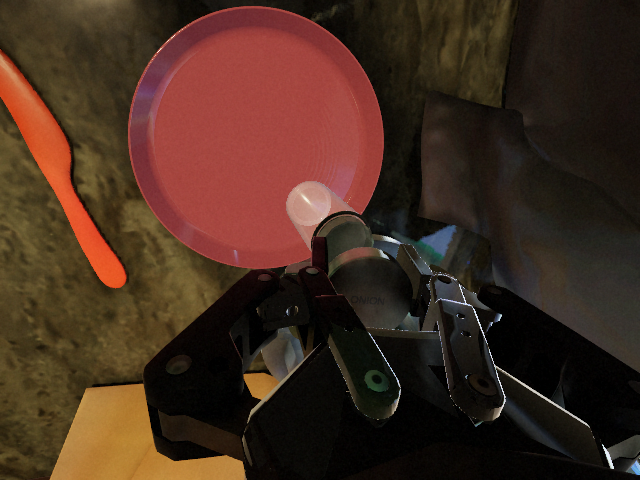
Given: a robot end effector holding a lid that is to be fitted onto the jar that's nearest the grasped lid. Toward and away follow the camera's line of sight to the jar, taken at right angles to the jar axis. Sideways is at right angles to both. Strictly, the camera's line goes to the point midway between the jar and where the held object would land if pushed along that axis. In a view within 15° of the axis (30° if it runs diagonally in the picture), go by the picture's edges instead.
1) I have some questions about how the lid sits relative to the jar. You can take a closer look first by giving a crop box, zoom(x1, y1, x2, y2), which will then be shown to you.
zoom(240, 180, 430, 370)
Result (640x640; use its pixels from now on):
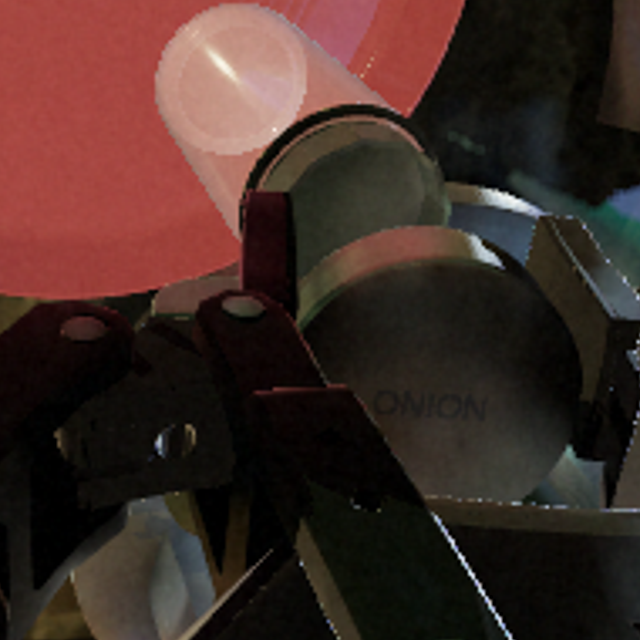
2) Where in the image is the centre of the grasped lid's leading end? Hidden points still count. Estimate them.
(414, 361)
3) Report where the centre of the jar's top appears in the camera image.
(362, 228)
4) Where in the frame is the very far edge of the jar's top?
(409, 287)
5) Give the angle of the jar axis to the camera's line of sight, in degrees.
36.1 degrees
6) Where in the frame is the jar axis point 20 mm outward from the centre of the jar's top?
(406, 279)
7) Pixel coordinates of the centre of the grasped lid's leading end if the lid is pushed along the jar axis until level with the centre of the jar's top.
(308, 226)
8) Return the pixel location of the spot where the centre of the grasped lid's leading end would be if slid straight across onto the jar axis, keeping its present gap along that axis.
(478, 360)
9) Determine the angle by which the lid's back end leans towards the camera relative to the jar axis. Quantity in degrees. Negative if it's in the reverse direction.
16.3
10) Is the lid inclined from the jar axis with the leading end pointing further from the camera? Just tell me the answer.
Yes
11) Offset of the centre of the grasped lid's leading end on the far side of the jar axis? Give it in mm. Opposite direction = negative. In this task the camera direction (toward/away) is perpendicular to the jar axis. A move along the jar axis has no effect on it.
-8.4
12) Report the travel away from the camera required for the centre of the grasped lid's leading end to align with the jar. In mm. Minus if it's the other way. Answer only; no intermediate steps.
8.4
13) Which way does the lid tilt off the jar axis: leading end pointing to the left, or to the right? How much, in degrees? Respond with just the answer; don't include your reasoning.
Right, 8.4 degrees
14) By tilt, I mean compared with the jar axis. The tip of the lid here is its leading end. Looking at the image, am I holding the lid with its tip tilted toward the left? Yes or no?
No
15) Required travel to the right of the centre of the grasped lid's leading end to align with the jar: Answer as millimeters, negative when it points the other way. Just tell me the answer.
7.6
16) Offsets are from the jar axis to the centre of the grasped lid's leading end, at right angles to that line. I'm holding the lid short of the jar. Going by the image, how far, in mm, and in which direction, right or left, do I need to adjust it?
7.6 mm, right
